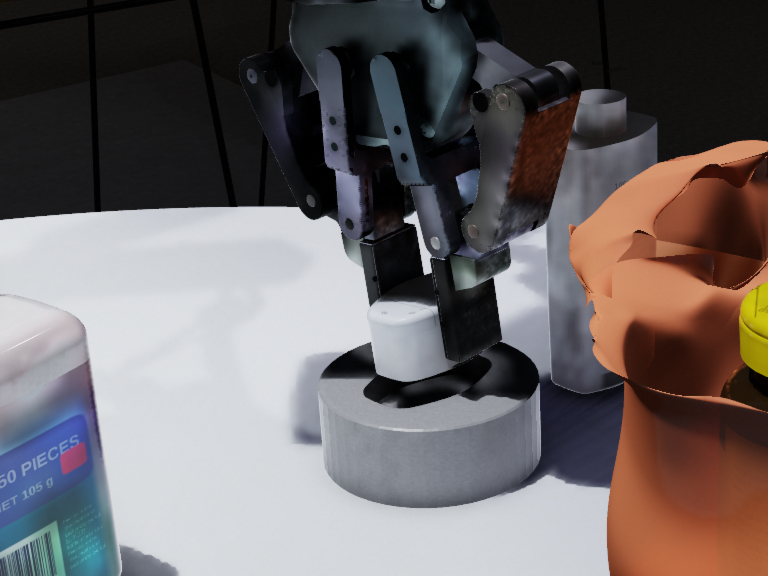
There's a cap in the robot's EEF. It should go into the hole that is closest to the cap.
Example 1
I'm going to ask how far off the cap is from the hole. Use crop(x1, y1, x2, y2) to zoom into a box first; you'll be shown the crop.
crop(290, 220, 590, 520)
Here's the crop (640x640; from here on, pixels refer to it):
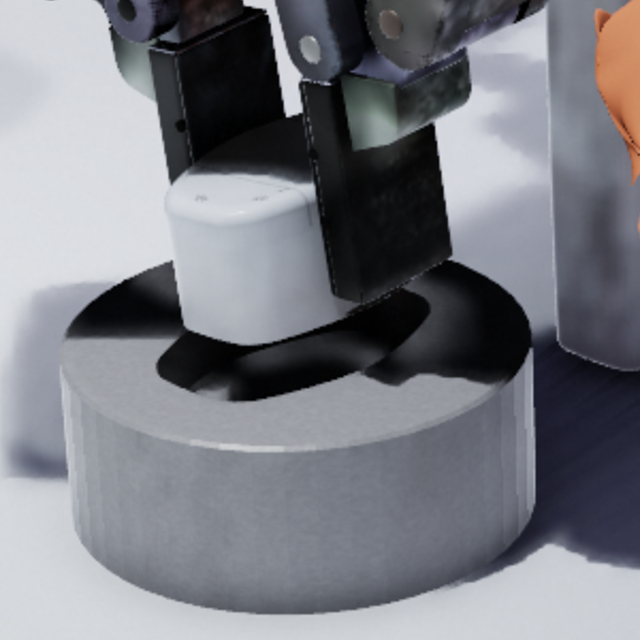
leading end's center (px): [313, 282]
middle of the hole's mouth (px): [294, 336]
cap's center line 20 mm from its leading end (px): [296, 168]
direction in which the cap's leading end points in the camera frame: [0.15, 0.92, 0.37]
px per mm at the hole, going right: 6.2
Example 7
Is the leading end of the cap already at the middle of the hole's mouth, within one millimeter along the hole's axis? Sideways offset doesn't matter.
no
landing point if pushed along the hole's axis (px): [315, 333]
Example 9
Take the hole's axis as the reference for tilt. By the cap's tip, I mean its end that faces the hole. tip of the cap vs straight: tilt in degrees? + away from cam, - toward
-1.6°
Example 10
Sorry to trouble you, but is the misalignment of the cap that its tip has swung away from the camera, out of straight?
No
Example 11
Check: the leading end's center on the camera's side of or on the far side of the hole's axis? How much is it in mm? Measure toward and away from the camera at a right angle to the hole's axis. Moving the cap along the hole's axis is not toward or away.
far side, 0.7 mm
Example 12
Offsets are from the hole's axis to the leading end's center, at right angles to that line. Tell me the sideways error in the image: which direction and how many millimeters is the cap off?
Right, 3.5 mm
